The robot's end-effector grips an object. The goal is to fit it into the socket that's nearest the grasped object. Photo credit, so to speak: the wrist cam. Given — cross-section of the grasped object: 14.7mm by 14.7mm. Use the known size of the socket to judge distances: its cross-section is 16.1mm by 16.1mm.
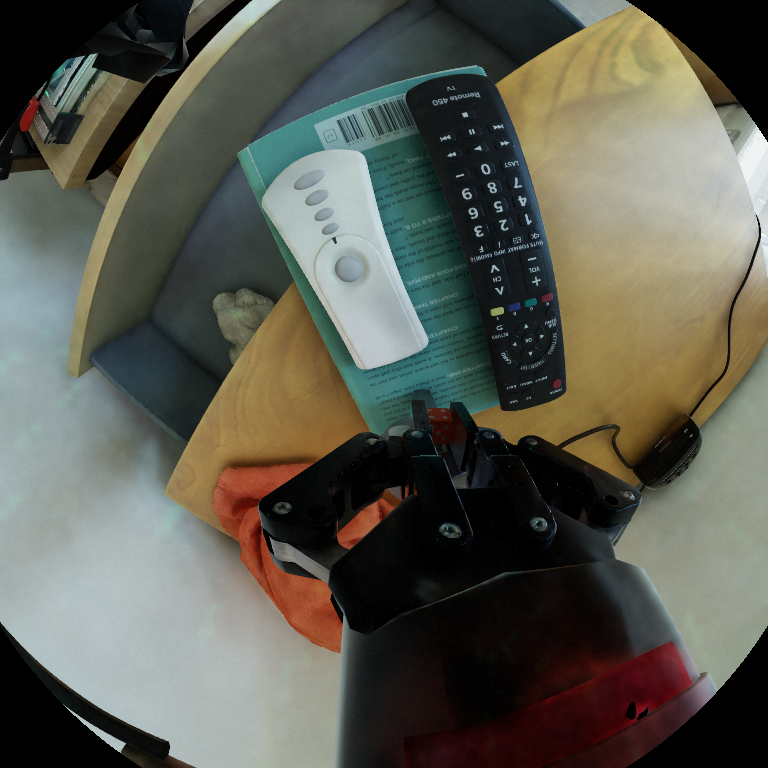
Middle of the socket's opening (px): x=430, y=442
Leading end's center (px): x=434, y=436
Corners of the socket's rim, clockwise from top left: x=415, y=434, x=442, y=433, x=446, y=451, x=417, y=452
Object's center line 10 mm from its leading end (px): x=436, y=421
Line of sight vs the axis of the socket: 49.9°
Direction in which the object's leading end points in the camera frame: [-0.04, 0.91, 0.42]
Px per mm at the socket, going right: 1.8
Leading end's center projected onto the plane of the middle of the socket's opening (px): x=434, y=440
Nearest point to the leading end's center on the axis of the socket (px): x=430, y=438
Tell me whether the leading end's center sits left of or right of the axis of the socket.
Right
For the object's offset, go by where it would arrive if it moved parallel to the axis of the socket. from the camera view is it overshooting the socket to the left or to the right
to the right
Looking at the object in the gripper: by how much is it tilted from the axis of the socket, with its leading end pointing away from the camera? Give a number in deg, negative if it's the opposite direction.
-5.6
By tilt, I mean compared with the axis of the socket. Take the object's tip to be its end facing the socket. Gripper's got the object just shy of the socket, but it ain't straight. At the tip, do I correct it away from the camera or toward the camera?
Away
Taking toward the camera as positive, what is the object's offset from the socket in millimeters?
-1.8 mm
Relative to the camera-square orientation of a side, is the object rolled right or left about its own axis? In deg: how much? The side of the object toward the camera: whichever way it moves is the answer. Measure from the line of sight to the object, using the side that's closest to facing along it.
Right, 12.6°
